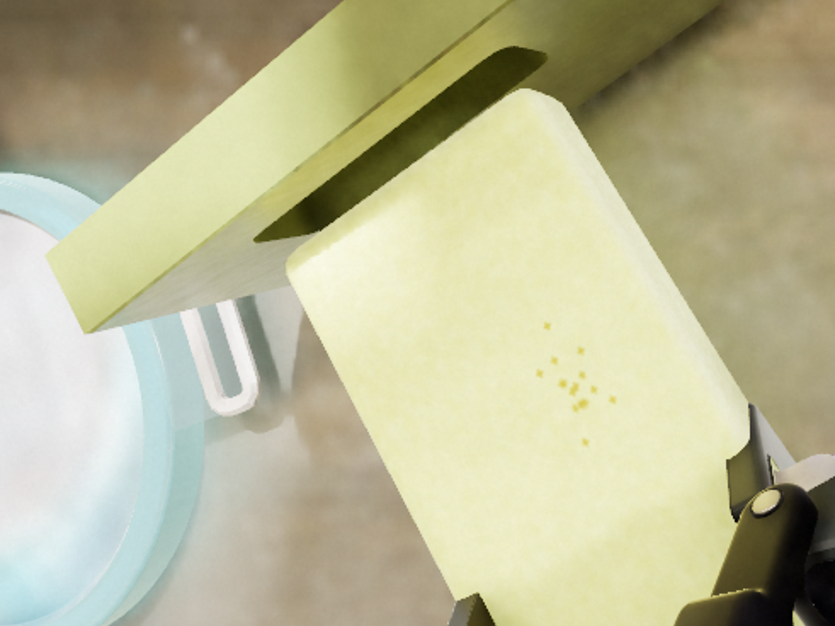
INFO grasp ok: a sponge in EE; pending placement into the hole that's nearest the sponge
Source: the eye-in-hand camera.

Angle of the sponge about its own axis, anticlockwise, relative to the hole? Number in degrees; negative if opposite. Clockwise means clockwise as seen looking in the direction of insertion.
-4

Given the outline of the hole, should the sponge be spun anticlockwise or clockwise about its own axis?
anticlockwise
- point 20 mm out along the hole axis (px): [449, 230]

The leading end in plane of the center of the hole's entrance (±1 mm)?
no
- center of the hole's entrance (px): [401, 149]
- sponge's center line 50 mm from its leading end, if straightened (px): [536, 377]
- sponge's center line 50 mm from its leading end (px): [533, 378]

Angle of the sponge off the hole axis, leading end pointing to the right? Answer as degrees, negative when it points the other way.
1

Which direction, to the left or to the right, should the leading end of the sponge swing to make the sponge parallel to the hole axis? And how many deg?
left, 1 deg

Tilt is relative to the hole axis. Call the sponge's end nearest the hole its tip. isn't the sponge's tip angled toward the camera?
no

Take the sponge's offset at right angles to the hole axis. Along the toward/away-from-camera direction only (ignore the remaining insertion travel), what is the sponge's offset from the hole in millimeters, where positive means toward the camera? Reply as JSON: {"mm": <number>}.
{"mm": -7}

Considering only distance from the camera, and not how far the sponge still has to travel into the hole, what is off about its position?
It is too far from the camera
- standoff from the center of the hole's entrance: 5 mm
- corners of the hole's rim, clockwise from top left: [243, 245], [504, 43], [556, 55], [320, 232]
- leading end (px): [417, 174]
